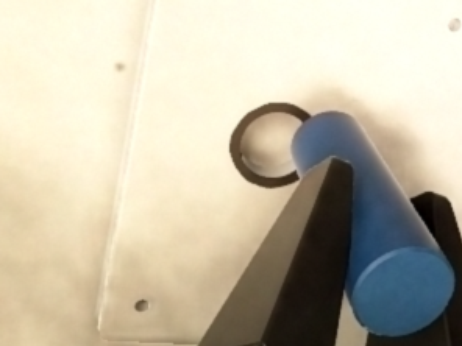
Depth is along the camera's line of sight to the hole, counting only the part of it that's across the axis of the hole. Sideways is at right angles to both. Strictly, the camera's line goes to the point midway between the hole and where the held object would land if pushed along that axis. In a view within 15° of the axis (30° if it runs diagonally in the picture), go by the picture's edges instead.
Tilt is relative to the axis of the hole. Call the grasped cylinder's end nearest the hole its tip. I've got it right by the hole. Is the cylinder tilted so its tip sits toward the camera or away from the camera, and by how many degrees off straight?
Tip toward the camera, 5.2°
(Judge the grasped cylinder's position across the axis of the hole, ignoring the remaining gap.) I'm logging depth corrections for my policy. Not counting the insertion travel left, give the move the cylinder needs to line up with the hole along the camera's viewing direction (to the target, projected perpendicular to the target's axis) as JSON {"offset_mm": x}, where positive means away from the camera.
{"offset_mm": 4.7}
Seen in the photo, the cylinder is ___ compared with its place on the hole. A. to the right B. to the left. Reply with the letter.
A
